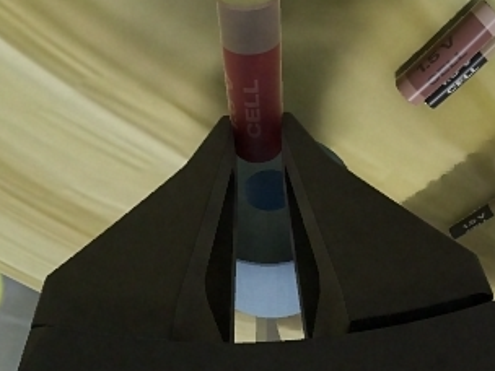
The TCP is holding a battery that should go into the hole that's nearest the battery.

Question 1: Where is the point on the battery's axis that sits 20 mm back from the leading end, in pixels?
(254,97)

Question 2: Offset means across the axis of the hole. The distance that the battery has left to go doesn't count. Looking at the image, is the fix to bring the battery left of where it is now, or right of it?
The fix is to bring it right.

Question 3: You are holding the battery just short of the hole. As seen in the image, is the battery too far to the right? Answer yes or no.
No

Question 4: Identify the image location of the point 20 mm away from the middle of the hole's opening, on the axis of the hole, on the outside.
(268,147)

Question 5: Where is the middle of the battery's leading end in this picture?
(258,148)

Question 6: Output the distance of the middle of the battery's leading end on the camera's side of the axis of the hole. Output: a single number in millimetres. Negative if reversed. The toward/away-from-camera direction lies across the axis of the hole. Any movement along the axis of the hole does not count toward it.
-2.8

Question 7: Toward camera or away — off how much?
2.8 mm away from the camera.

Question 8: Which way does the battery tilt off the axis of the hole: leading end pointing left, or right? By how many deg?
0°

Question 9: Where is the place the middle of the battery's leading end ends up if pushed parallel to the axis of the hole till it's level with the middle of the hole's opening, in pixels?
(260,183)

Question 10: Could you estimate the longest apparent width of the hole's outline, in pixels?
53

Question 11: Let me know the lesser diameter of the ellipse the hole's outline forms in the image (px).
41

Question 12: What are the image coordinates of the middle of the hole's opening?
(269,189)

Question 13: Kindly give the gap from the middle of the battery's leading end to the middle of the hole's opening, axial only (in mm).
16.7

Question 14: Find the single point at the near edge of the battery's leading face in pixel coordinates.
(259,166)
